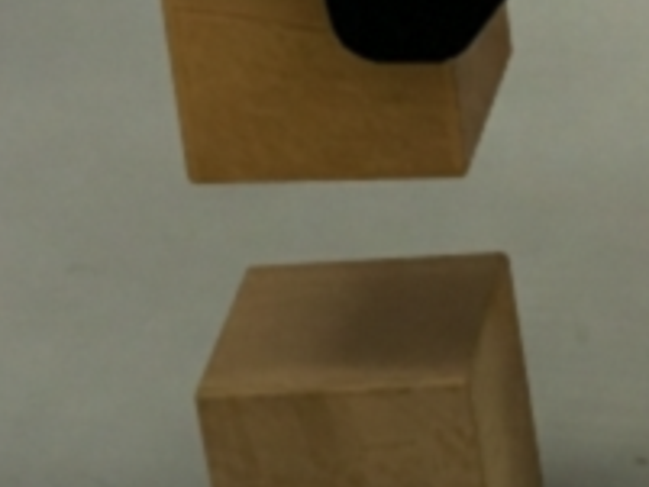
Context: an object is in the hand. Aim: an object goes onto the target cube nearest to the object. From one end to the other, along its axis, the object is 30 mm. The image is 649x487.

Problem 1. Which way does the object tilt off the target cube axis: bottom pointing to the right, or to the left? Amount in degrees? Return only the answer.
Left, 1 degree

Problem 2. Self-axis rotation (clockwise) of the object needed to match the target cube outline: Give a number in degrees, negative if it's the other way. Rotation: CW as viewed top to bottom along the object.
-1

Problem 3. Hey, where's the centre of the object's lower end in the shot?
[353, 119]

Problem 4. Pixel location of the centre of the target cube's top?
[353, 319]

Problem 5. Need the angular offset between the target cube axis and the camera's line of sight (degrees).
64 degrees

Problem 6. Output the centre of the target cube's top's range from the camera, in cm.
56.6 cm

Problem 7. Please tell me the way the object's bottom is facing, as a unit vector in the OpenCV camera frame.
[0.10, 0.90, 0.42]

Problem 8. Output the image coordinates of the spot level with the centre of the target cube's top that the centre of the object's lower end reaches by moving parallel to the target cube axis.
[385, 314]

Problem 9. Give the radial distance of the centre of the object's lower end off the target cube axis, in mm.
3.5 mm
